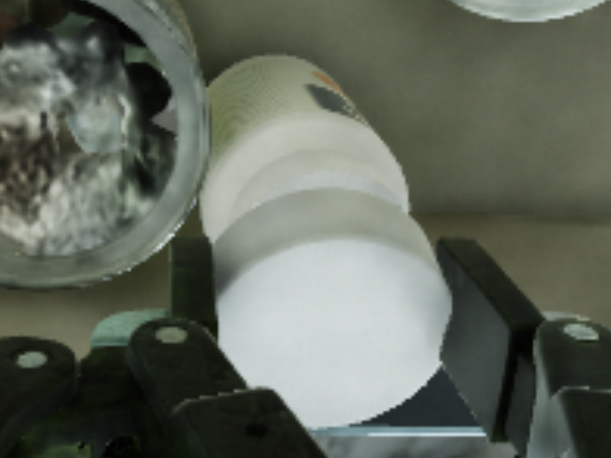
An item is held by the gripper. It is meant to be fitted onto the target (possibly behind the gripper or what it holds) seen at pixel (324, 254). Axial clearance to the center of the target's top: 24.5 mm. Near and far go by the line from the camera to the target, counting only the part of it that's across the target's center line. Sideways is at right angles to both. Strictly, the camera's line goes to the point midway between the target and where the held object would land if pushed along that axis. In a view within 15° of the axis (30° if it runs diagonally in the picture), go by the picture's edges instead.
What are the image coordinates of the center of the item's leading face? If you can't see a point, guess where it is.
[316, 287]

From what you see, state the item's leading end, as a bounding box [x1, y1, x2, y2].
[197, 186, 434, 374]

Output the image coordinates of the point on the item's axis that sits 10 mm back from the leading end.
[323, 320]

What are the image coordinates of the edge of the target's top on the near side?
[291, 176]

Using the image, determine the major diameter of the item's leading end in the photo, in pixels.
239

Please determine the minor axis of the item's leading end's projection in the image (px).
184

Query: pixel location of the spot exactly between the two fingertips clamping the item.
[318, 279]

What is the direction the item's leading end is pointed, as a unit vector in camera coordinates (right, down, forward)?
[-0.06, -0.54, 0.84]

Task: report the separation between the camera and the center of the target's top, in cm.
20.0 cm

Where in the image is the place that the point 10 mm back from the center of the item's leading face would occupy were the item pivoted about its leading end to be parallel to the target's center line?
[326, 312]

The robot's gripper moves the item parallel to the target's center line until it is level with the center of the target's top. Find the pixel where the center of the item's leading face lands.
[296, 236]

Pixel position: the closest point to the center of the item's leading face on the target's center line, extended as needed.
[347, 307]

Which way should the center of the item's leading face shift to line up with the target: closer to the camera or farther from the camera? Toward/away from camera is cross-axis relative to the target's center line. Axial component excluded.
Farther

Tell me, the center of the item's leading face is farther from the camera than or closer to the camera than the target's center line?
Closer

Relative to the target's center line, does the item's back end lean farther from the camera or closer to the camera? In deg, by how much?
9.6° farther

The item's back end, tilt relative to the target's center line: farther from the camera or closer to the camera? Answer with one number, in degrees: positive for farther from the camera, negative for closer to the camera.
9.6
